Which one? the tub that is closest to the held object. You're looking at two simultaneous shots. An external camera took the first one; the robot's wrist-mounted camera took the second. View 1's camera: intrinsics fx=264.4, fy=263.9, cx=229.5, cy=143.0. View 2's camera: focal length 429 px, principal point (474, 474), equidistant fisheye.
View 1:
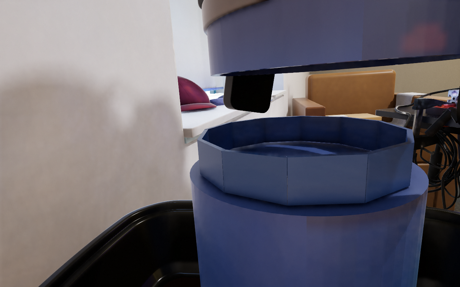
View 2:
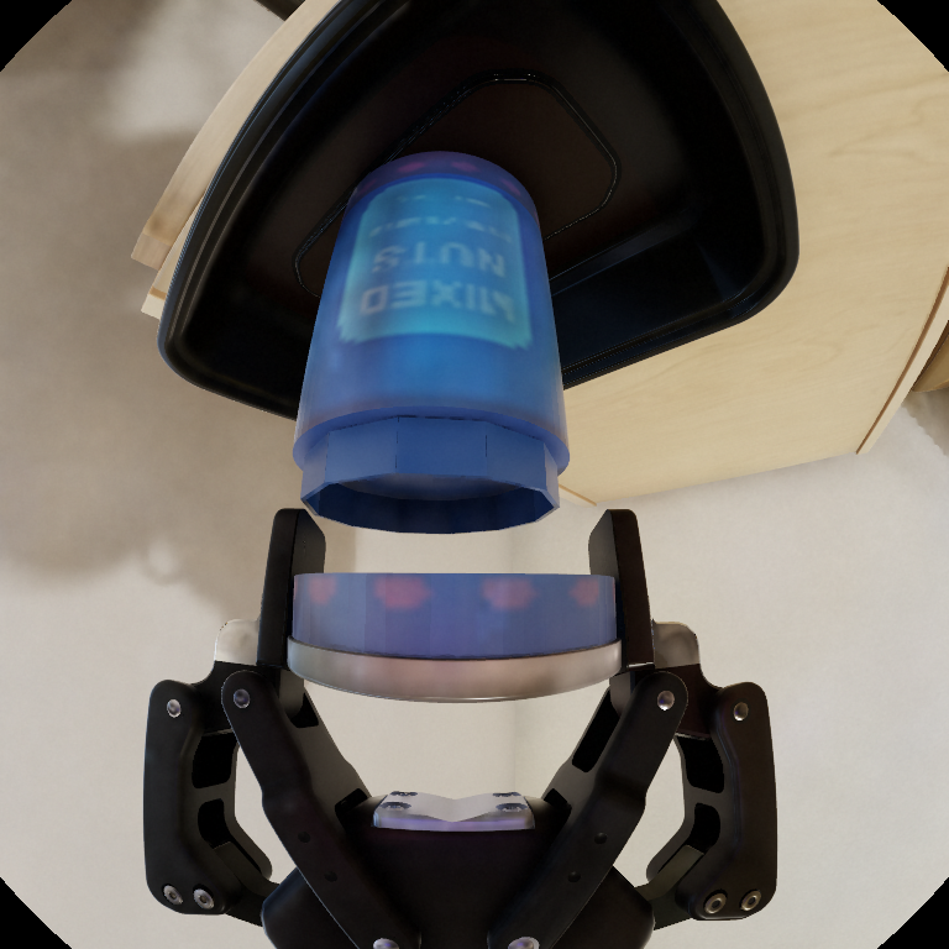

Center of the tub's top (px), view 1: (296, 128)
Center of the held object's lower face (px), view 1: (327, 68)
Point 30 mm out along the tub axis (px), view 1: (295, 33)
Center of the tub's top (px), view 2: (430, 513)
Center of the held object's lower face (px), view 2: (454, 584)
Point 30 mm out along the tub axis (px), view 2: (429, 630)
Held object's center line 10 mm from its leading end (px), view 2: (454, 627)
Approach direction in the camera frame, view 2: [-0.01, -0.95, 0.30]
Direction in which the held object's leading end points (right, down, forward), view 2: [0.00, -0.95, 0.30]
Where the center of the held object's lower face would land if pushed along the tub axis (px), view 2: (454, 507)
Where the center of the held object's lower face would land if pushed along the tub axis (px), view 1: (325, 127)
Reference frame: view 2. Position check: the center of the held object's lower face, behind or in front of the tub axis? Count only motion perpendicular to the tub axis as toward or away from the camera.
In front
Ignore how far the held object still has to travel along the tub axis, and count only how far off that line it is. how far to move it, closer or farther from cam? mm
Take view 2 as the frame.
farther, 7 mm
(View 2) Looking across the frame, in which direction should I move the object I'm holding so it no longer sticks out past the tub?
To the left.
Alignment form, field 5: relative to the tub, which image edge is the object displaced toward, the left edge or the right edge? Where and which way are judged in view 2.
Right edge
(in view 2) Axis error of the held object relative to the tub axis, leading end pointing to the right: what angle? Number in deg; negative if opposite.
1
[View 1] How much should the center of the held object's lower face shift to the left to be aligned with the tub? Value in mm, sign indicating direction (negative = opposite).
9
